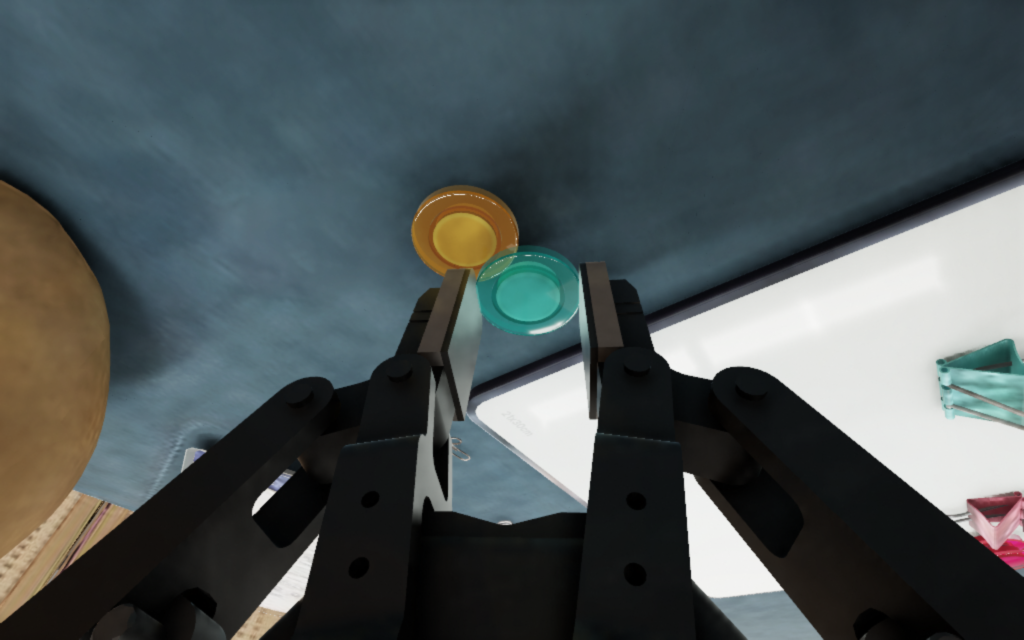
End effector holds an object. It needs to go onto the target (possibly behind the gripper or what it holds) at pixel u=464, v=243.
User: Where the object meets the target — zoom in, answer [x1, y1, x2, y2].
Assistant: [350, 80, 680, 410]
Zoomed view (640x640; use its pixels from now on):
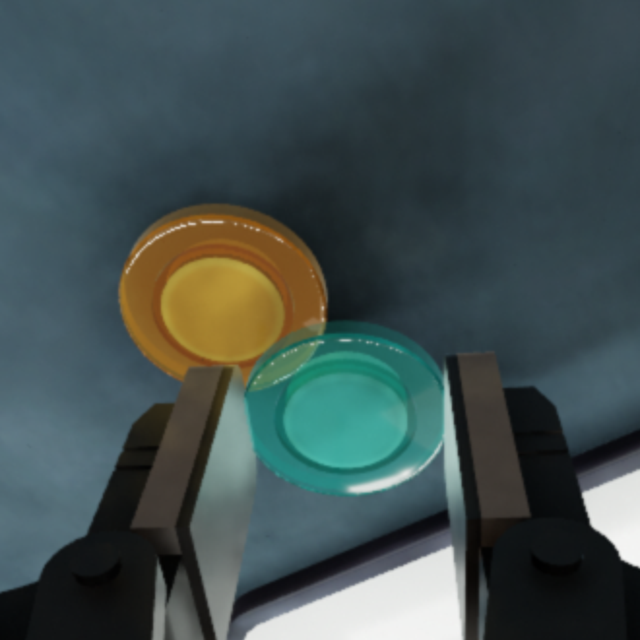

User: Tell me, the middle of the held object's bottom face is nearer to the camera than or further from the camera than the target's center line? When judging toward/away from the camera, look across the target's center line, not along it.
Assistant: Further

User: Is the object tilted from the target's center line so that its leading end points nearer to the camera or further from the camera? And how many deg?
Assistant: Further, 1 degree

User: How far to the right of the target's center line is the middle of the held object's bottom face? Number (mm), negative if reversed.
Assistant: 19.6

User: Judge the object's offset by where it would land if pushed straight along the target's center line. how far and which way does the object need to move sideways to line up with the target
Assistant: 19.6 mm left
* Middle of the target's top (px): (222, 317)
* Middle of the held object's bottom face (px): (346, 400)
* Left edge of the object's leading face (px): (246, 387)
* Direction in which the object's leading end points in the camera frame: [0.05, -0.68, 0.73]
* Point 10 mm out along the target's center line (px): (213, 358)
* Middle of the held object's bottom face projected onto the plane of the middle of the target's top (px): (346, 383)
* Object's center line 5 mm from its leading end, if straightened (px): (345, 421)
